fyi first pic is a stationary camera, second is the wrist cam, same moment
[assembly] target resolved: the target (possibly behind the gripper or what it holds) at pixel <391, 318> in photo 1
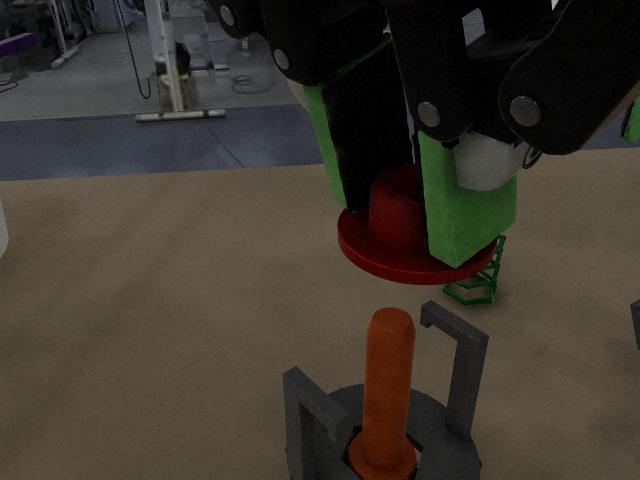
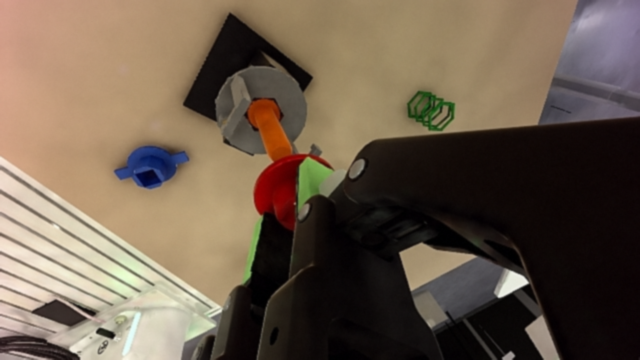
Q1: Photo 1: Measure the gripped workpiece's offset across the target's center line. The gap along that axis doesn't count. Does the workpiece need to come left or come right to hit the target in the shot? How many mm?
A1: Left, 4.4 mm

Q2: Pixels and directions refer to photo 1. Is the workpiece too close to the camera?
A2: No.

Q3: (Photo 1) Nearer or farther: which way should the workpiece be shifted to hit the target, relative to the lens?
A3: Nearer

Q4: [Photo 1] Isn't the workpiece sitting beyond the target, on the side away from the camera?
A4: Yes

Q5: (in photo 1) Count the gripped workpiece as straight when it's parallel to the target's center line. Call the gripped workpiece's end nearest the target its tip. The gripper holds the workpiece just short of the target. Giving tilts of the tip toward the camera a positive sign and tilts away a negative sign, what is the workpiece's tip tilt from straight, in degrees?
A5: -2°

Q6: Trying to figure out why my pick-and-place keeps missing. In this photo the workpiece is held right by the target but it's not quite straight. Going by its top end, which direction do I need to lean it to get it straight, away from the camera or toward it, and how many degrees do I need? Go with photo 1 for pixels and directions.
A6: Away from the camera, 2°
